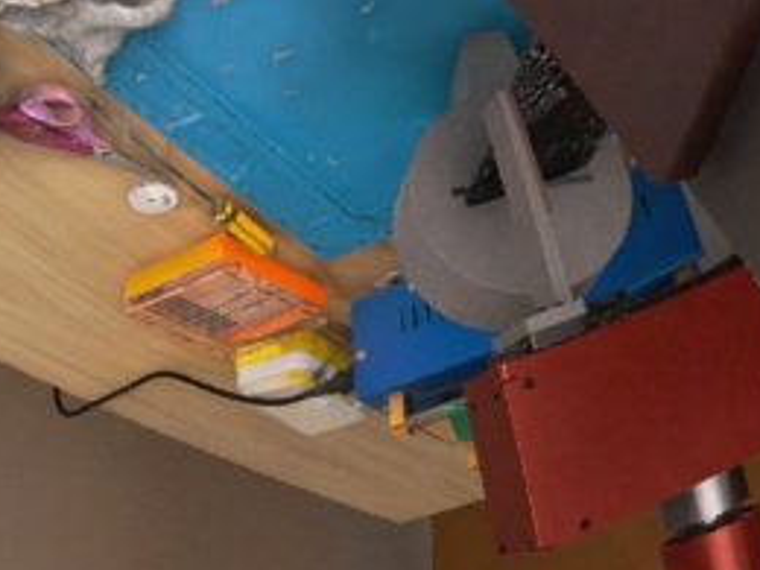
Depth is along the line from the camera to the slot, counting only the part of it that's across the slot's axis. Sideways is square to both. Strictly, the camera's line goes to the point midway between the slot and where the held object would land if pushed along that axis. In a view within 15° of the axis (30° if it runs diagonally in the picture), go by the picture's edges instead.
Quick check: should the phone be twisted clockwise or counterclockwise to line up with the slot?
clockwise
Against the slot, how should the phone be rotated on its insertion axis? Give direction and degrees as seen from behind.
Clockwise 13°
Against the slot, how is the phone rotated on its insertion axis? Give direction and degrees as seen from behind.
Anticlockwise 13°
